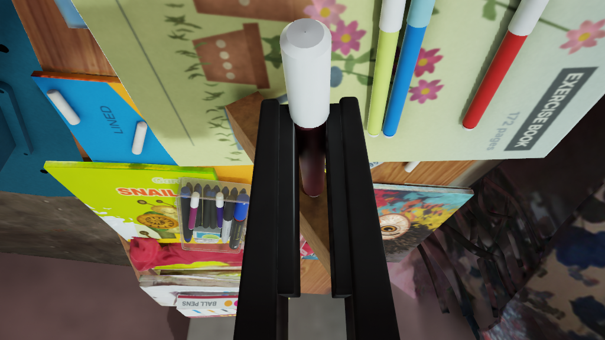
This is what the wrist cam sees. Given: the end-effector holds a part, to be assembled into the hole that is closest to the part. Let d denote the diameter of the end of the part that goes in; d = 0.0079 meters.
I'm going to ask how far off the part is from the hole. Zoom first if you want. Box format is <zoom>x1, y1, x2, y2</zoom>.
<zoom>260, 120, 360, 220</zoom>
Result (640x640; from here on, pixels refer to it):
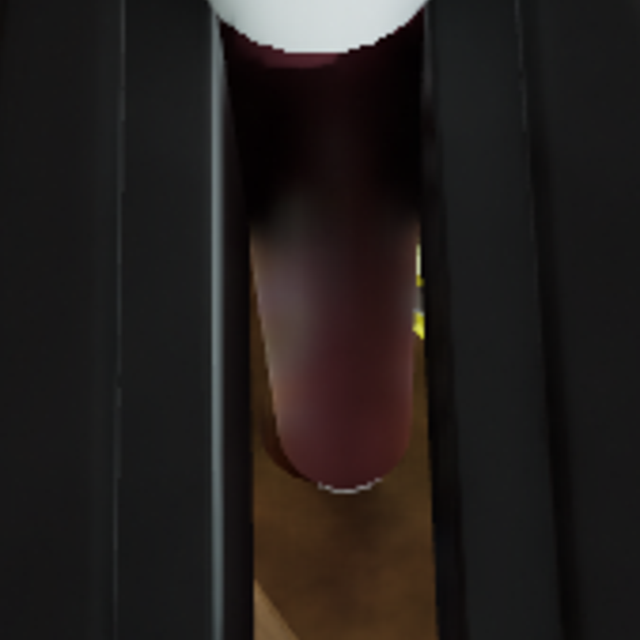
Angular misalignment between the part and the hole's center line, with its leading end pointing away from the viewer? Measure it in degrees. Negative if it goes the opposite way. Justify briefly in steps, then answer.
If it were straight, the part would be seen about 31° from end-on
It's seen about 17° from end-on
Its tail end leans 31 - 17 = 14° toward the viewer, so its leading end points away from the viewer
So: 14
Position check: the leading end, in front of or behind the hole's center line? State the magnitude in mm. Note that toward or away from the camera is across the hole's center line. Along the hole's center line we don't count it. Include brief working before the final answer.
Leading end at [346, 449], hole at [330, 422]
Gap along the axis ≈ 2.2 mm
Pushed straight in, it lands at [346, 466]
Its miss has a component of 45.5 px toward the viewer
Scale that way ≈ 13.49 px/mm
Offset = 45.5 / 13.49 = 3.4 mm
So: 3.4 mm in front
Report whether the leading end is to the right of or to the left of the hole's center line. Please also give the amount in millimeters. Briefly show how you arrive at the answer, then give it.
Leading end at [346, 449], hole at [330, 422]
Gap along the axis ≈ 2.2 mm
Pushed straight in, it lands at [346, 466]
Its miss has a component of 13.6 px to the right
Scale that way ≈ 15.79 px/mm
Offset = 13.6 / 15.79 = 0.9 mm
So: 0.9 mm right
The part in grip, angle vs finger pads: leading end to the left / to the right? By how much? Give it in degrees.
0°
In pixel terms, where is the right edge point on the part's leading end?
[397, 446]
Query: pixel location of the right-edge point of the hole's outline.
[403, 418]
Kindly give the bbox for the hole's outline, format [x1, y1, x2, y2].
[259, 362, 402, 484]
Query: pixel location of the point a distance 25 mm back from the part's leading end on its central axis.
[338, 309]
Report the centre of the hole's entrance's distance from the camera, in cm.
13.7 cm
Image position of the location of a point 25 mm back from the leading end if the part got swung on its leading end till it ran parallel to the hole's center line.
[333, 206]
